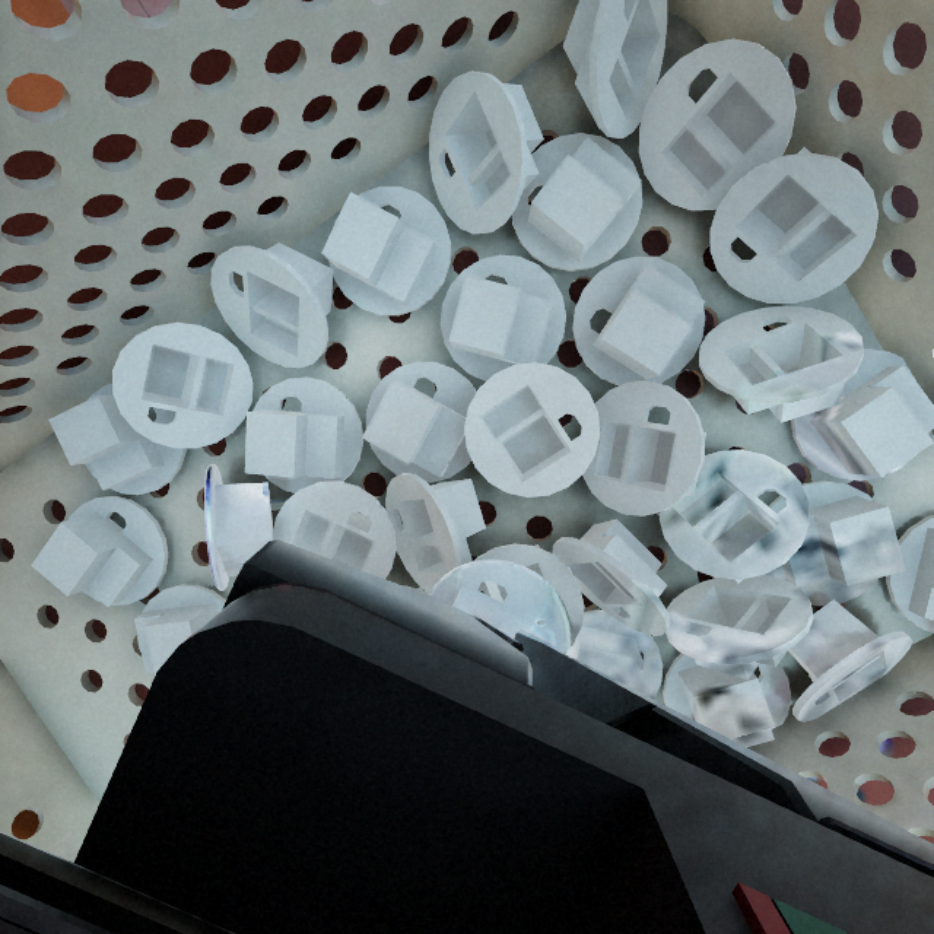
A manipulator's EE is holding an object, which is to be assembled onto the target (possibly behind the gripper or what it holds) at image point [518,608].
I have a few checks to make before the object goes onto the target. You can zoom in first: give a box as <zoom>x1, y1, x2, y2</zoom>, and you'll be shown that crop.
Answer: <zoom>330, 450, 620, 740</zoom>
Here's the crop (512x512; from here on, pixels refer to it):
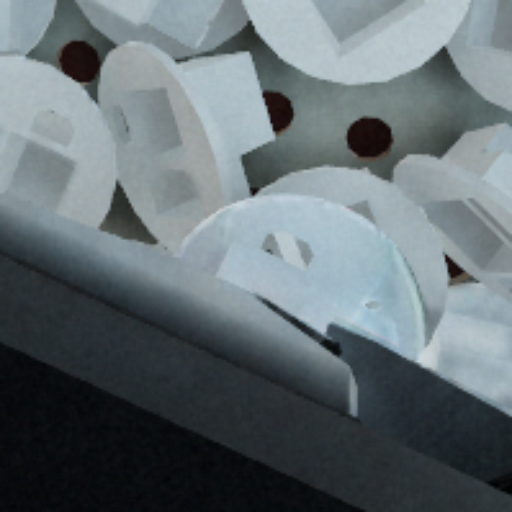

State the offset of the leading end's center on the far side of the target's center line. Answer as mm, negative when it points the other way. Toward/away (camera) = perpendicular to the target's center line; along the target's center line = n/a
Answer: -2

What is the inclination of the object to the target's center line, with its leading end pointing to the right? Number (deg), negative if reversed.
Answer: +1

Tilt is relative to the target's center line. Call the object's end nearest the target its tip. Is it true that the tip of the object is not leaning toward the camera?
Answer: No

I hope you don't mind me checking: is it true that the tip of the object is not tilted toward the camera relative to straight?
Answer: No
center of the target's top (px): (332, 281)
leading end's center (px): (290, 315)
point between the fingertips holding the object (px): (245, 365)
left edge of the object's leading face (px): (162, 302)
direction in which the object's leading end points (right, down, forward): [0.12, -0.18, 0.98]
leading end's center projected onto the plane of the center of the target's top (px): (296, 263)
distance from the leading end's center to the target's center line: 6 mm
